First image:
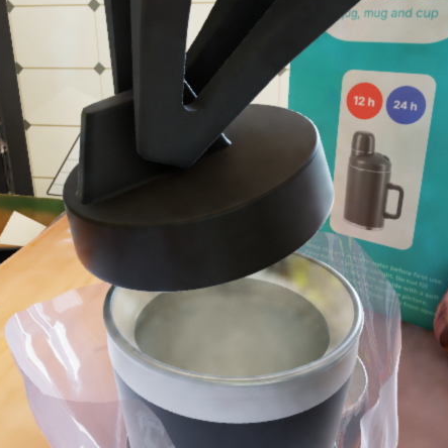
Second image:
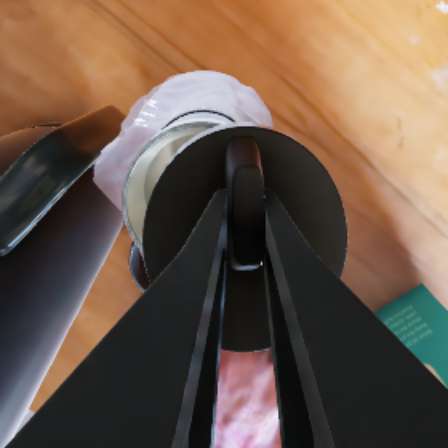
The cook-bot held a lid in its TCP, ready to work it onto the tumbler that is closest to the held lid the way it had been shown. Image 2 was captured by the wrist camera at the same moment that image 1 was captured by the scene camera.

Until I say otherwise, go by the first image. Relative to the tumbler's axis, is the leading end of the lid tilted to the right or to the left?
right
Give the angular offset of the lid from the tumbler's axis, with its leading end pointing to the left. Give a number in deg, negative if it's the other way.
-12
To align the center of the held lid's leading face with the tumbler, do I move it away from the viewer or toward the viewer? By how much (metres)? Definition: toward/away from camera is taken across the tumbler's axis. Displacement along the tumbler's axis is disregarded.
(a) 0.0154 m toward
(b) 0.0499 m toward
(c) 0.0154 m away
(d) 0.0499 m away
a
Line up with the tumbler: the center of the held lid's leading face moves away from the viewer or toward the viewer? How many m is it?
0.0154 m toward
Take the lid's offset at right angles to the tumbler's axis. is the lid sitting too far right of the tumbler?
no
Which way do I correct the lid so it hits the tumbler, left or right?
right
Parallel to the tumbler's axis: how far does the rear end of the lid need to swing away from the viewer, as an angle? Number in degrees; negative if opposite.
9
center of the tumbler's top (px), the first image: [230, 294]
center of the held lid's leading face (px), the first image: [201, 206]
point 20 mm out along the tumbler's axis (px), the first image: [231, 227]
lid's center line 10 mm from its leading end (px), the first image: [193, 176]
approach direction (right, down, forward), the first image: [0.02, 0.93, 0.37]
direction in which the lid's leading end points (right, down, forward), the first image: [0.22, 0.84, 0.49]
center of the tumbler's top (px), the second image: [200, 198]
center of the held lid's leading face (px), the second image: [243, 217]
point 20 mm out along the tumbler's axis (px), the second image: [198, 221]
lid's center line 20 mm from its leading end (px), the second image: [247, 233]
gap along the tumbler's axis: 0.0197 m
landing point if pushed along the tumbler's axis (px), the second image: [238, 195]
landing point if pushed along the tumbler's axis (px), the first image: [202, 267]
